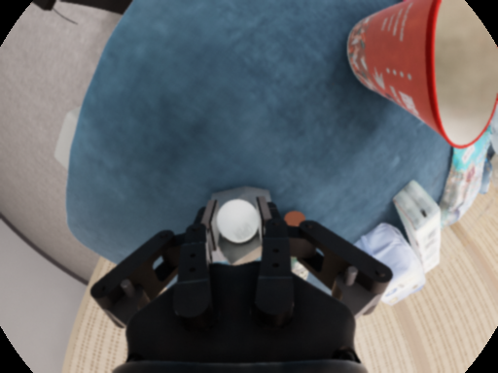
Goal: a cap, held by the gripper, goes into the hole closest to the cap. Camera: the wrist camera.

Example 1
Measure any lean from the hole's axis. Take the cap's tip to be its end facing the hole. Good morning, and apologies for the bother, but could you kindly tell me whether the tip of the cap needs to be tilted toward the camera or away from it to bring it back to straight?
Toward

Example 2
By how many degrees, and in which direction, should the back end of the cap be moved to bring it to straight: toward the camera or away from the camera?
24°, away from the camera

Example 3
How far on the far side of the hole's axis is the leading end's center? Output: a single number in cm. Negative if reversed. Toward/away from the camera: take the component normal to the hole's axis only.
+0.02

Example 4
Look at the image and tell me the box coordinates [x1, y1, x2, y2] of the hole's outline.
[220, 212, 259, 245]

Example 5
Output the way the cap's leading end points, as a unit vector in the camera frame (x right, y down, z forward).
[0.01, 0.32, 0.95]

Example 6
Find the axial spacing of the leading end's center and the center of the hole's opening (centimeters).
0.74 cm

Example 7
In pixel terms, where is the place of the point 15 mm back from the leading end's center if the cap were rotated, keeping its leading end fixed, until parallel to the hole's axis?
[235, 212]

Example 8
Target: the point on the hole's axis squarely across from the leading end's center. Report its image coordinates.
[238, 223]

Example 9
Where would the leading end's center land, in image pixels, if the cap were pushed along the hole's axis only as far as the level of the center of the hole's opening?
[240, 227]

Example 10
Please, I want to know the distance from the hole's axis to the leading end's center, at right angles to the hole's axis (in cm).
0.03 cm
